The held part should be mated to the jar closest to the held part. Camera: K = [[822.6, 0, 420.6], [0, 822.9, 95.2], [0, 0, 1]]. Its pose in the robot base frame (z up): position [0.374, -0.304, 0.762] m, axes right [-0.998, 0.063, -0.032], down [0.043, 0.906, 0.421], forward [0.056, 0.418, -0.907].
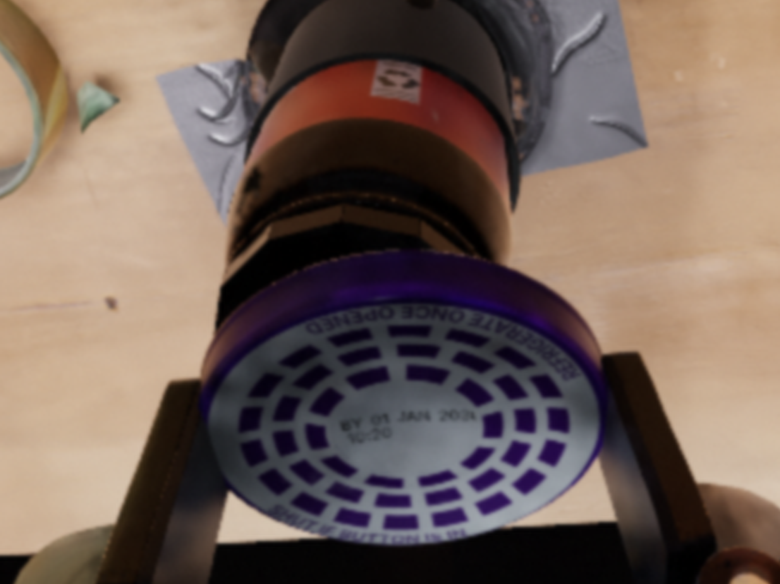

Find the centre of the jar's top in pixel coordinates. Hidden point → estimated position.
(353, 342)
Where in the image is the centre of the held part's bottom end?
(404, 393)
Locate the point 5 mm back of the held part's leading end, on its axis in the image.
(404, 419)
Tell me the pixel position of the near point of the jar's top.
(365, 222)
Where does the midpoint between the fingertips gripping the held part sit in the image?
(405, 381)
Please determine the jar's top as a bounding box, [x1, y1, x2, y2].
[213, 222, 497, 446]
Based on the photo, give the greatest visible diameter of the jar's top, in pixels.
284
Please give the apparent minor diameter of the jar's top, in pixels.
219
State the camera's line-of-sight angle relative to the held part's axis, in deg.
53.7
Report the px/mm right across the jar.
4.7
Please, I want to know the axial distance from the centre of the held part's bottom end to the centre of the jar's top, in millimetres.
31.1
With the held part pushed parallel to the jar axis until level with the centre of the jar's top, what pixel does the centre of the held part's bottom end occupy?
(412, 278)
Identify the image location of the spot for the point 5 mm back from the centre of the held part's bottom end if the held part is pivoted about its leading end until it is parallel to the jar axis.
(402, 416)
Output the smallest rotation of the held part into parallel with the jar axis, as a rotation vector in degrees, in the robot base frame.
[9, 3, 0]
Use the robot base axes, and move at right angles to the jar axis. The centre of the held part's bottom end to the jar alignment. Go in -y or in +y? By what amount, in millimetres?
16.2 mm +y
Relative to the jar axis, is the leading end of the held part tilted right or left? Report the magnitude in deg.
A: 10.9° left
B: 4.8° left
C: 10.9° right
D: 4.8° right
B
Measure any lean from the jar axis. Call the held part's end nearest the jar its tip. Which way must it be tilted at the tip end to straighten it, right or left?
right
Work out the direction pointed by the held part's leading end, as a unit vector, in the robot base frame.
[0.06, -0.16, -0.99]
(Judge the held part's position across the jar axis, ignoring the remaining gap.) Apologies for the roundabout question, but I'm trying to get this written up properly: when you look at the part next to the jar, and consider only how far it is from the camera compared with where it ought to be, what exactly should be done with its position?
Move it farther from the camera
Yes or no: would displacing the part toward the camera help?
No
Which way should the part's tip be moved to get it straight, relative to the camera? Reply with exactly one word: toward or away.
away
